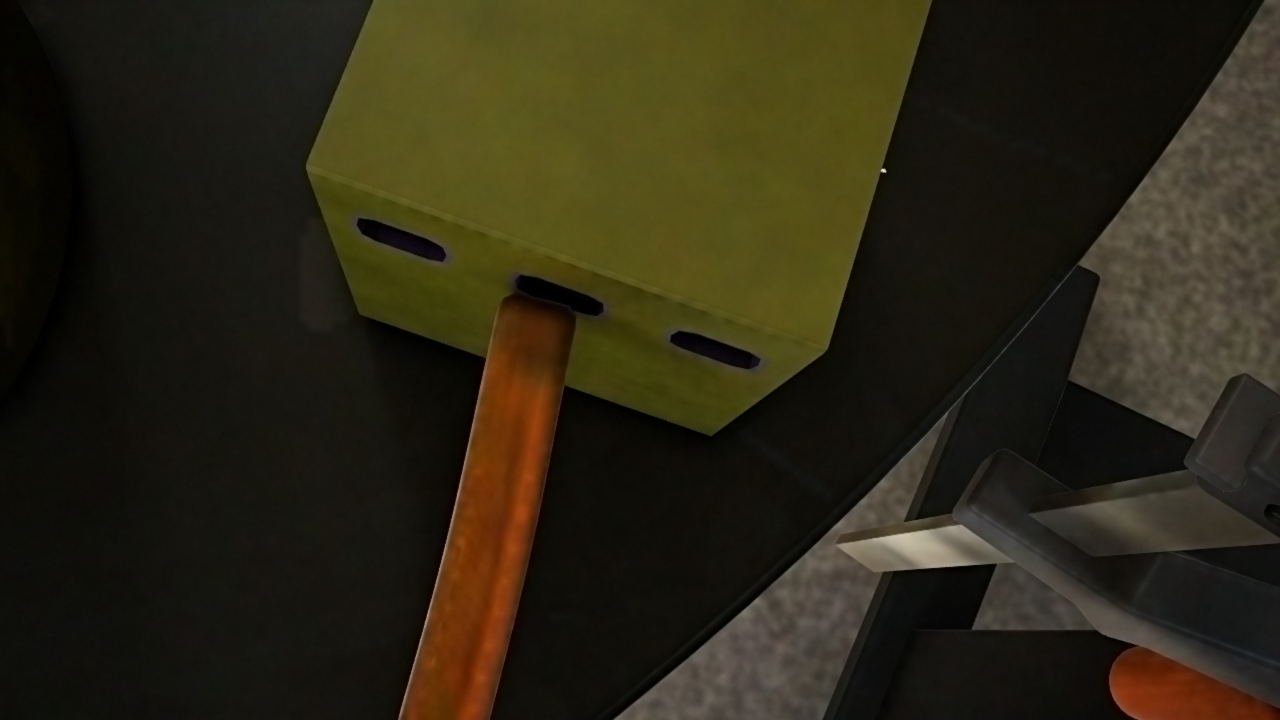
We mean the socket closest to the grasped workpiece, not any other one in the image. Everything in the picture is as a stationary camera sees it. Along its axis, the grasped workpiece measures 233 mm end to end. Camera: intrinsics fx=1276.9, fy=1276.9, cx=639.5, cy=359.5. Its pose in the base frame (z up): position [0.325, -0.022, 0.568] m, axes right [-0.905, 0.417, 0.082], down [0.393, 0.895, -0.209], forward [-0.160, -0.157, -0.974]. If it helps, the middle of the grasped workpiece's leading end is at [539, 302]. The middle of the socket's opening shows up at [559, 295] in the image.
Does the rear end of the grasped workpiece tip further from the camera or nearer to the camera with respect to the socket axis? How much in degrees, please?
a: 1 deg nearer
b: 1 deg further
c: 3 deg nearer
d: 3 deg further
c
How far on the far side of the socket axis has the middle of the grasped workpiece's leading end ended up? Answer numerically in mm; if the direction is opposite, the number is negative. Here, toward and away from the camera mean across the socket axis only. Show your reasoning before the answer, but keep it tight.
Leading end at [539, 302], socket at [559, 295]
Gap along the axis ≈ 0.9 mm
Pushed straight in, it lands at [542, 295]
Its miss has a component of 5.2 px further from the camera
Scale that way ≈ 2.1 px/mm
Offset = 5.2 / 2.1 = 2.5 mm
Answer: 2.5
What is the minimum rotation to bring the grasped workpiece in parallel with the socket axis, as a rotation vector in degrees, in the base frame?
[-2, 2, -7]
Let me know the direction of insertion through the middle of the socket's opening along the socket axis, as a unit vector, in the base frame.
[-0.68, -0.73, 0.00]
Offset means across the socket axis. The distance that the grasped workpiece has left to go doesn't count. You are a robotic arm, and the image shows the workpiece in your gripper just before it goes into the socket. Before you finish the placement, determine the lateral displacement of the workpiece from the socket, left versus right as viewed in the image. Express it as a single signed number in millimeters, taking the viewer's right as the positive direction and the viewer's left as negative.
-1.9 mm
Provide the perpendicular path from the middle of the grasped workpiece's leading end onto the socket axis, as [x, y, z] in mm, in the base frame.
[-1.5, 1.4, 2.4]
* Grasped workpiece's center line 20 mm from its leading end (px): [502, 464]
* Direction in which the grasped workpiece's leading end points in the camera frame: [0.19, -0.95, 0.26]
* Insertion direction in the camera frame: [0.31, -0.92, 0.22]
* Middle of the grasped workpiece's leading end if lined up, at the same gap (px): [556, 303]
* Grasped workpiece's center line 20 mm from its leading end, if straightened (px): [483, 460]
